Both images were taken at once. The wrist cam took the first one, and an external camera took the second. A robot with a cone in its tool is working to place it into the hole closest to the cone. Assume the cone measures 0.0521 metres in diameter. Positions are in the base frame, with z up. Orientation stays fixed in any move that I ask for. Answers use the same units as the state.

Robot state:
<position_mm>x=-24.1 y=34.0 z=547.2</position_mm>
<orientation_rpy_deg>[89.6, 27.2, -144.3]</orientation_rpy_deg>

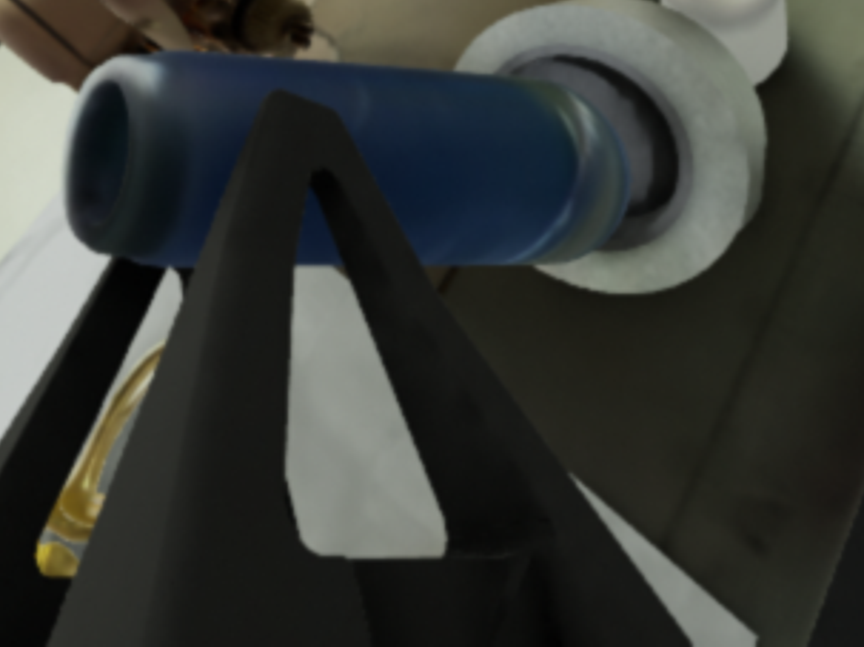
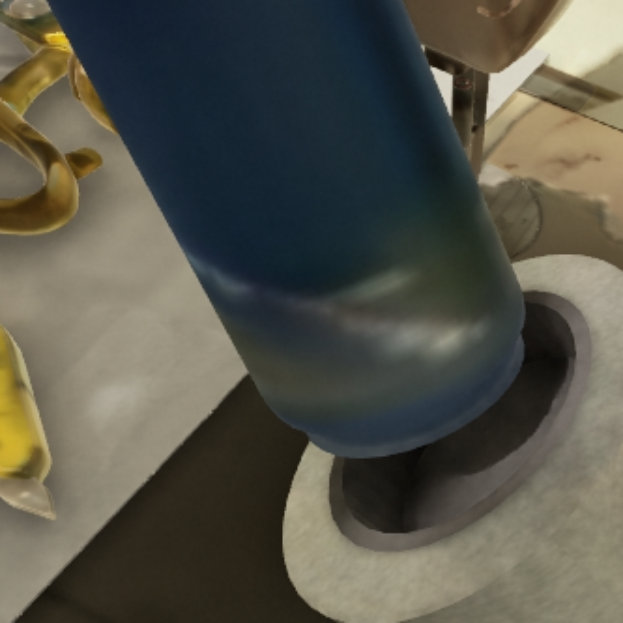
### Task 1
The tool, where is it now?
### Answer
x=-24.1 y=34.0 z=547.2
